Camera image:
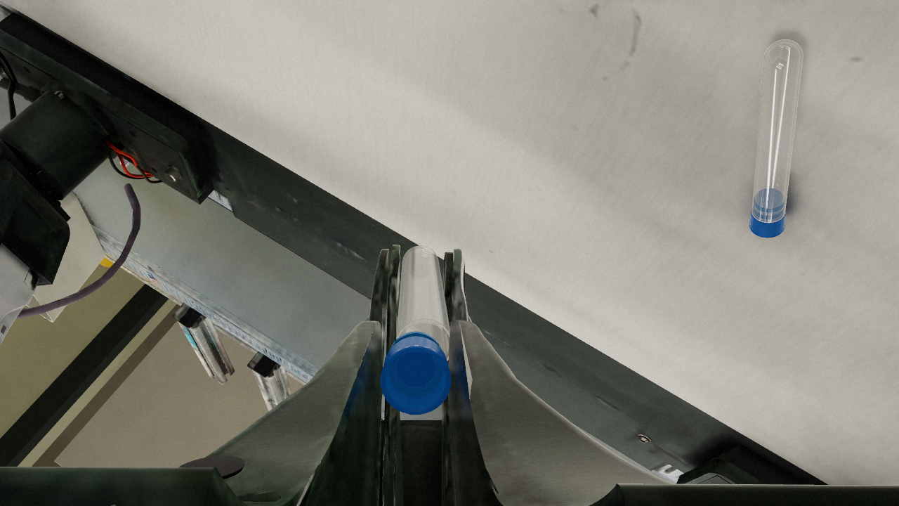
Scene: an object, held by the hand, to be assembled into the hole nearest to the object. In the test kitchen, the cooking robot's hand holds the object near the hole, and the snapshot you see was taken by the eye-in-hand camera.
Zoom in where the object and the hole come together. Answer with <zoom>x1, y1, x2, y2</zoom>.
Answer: <zoom>360, 290, 490, 420</zoom>
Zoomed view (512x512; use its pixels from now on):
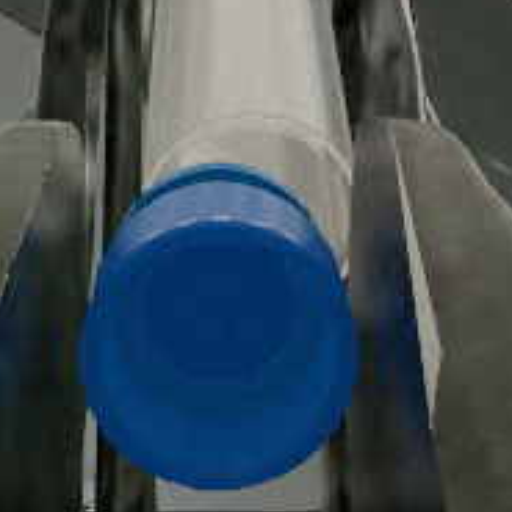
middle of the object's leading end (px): (218, 257)
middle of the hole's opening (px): (251, 220)
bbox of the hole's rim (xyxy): [146, 120, 357, 318]
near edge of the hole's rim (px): (249, 119)
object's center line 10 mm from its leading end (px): (218, 314)
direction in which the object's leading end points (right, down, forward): [-0.05, -0.13, 0.99]
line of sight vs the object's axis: 16°
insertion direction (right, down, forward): [-0.05, -0.23, 0.97]
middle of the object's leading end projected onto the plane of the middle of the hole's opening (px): (218, 226)
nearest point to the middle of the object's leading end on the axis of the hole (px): (253, 252)
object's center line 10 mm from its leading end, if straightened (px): (219, 334)
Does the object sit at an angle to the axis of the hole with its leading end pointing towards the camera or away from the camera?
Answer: away
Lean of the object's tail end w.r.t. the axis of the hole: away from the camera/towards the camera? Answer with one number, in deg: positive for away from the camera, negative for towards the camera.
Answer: -6
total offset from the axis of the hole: 1.8 mm
